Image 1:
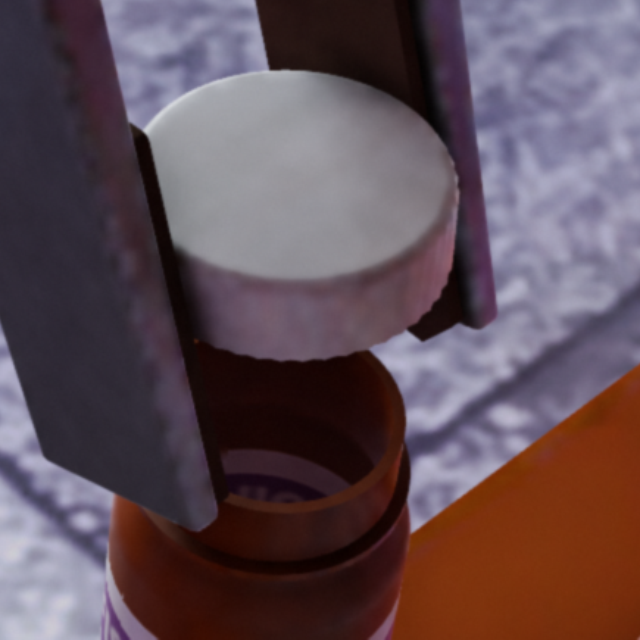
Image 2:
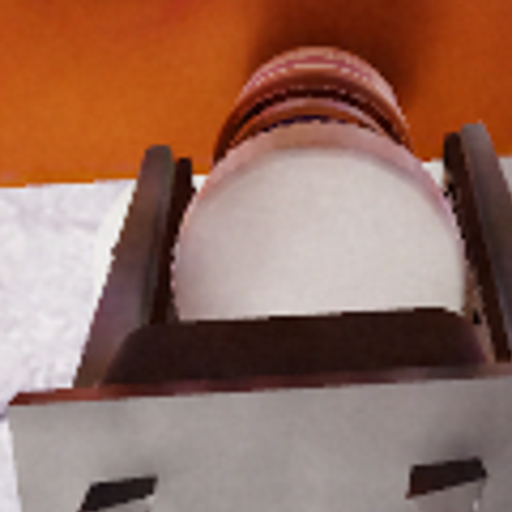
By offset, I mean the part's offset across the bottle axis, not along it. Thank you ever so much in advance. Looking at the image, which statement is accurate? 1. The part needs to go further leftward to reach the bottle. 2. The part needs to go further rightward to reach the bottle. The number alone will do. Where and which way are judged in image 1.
2

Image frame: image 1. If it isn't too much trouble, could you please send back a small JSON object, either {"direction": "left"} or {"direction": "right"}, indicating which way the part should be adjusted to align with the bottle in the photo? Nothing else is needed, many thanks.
{"direction": "right"}

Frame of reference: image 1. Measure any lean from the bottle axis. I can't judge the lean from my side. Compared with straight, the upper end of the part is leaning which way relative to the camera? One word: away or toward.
away

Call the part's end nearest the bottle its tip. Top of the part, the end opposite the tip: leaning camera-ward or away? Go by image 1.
Away

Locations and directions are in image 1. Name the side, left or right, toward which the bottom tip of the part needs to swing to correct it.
left

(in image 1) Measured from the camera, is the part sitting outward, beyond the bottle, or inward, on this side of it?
Inward

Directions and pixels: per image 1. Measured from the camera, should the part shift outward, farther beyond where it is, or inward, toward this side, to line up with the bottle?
Outward
